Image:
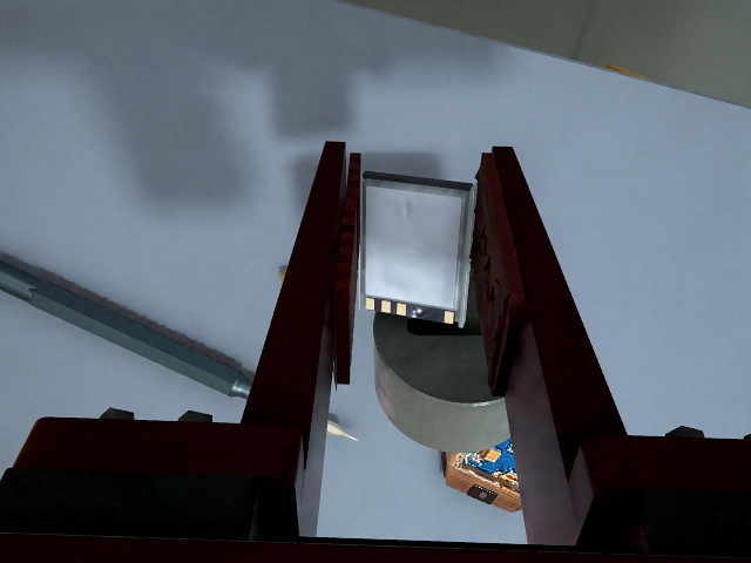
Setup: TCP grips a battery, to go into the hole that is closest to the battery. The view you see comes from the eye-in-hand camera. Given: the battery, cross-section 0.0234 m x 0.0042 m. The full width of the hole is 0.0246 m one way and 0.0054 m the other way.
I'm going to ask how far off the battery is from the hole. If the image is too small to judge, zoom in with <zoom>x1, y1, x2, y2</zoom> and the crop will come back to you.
<zoom>160, 80, 580, 500</zoom>
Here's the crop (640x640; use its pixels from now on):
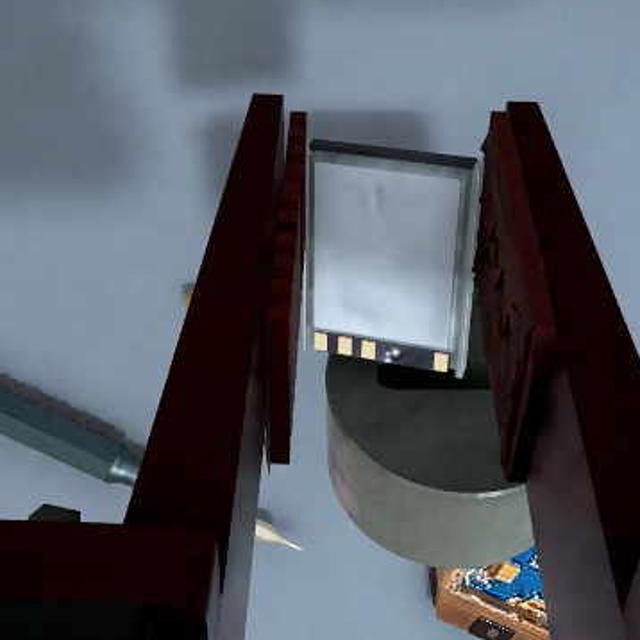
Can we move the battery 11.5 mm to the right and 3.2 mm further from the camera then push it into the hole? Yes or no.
No. Swing the battery's back end 22 deg nearer to the camera, pivoting on its leading end. Roll it 17 deg anticlockwise, as seen from its back end. Then make that move, and push it straight in.
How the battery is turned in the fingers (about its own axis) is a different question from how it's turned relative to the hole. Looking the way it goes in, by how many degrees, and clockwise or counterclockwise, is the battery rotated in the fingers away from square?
It's rotated 16° clockwise away from square.
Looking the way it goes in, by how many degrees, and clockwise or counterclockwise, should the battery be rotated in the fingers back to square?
It should be rotated 16° counterclockwise back to square.
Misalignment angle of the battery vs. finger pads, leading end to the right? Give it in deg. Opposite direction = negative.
+1
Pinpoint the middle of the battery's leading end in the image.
(381, 360)
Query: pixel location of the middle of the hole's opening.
(461, 375)
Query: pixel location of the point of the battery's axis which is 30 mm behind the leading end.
(391, 159)
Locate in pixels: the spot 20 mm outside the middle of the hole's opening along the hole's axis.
(474, 286)
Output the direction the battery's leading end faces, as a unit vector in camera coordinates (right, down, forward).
[-0.01, 0.88, 0.48]
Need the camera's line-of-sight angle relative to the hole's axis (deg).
36 deg
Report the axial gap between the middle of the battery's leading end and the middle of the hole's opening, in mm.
5.9 mm
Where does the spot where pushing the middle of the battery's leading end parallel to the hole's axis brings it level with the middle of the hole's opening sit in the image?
(380, 384)
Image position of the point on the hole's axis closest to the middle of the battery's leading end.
(464, 350)
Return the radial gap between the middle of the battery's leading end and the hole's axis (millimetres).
11.9 mm
